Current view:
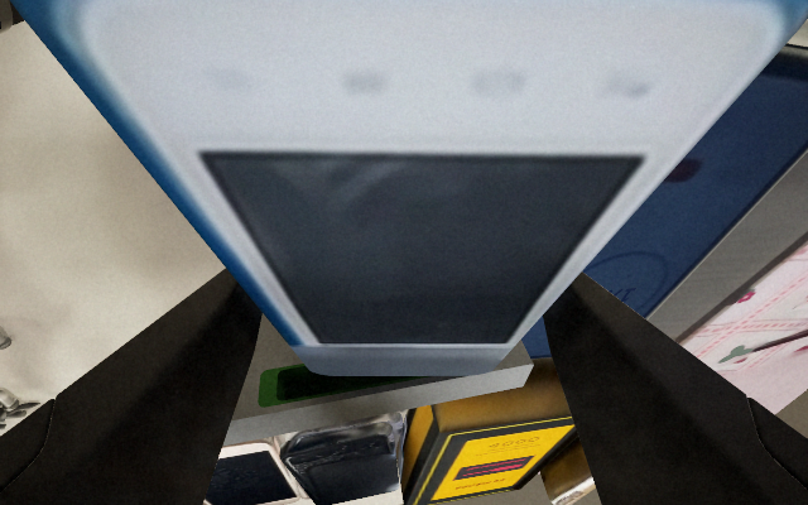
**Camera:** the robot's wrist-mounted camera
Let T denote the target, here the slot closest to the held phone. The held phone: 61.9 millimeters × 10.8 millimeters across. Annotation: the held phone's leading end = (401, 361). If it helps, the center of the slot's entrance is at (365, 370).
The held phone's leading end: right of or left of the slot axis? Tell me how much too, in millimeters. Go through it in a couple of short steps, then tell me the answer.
Leading end at (401, 361), slot at (365, 370)
Gap along the axis ≈ 6.8 mm
Pushed straight in, it lands at (401, 371)
Its miss has a component of 35.6 px right
Scale that way ≈ 2.73 px/mm
Offset = 35.6 / 2.73 = 13.0 mm
Final answer: 13.0 mm right
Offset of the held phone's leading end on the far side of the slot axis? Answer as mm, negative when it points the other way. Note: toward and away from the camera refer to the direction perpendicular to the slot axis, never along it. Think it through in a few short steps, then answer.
Leading end at (401, 361), slot at (365, 370)
Gap along the axis ≈ 6.8 mm
Pushed straight in, it lands at (401, 371)
Its miss has a component of 3.7 px towards the camera
Scale that way ≈ 2.5 px/mm
Offset = 3.7 / 2.5 = 1.5 mm
Final answer: -1.5
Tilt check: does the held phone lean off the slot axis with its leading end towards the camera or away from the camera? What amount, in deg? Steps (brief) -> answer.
If it were straight, the held phone would be seen about 30° from end-on
It's seen about 15° from end-on
Its back end leans 30 - 15 = 15° towards the camera, so its leading end points away from the camera
Final answer: 15° away
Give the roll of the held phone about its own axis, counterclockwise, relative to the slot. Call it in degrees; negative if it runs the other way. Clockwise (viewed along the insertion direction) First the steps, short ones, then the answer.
Across its leading end, its midline runs from (326, 361) to (476, 361)
Matched to the slot, that would run from (326, 376) to (473, 347)
So it's rolled about 11° clockwise
Final answer: -11
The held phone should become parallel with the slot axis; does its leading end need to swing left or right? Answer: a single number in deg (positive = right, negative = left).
-1
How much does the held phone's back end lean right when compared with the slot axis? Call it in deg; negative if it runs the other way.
-1
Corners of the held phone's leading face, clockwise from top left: (327, 347), (474, 347), (477, 376), (324, 377)
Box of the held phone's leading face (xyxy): [324, 347, 477, 377]
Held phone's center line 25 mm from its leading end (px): (402, 338)
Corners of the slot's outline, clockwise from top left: (277, 370), (443, 342), (452, 369), (276, 402)
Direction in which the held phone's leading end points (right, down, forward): [-0.02, 0.53, 0.85]
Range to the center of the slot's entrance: 14.1 cm
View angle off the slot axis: 29°
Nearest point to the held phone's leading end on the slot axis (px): (364, 360)
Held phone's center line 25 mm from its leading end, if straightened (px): (402, 319)
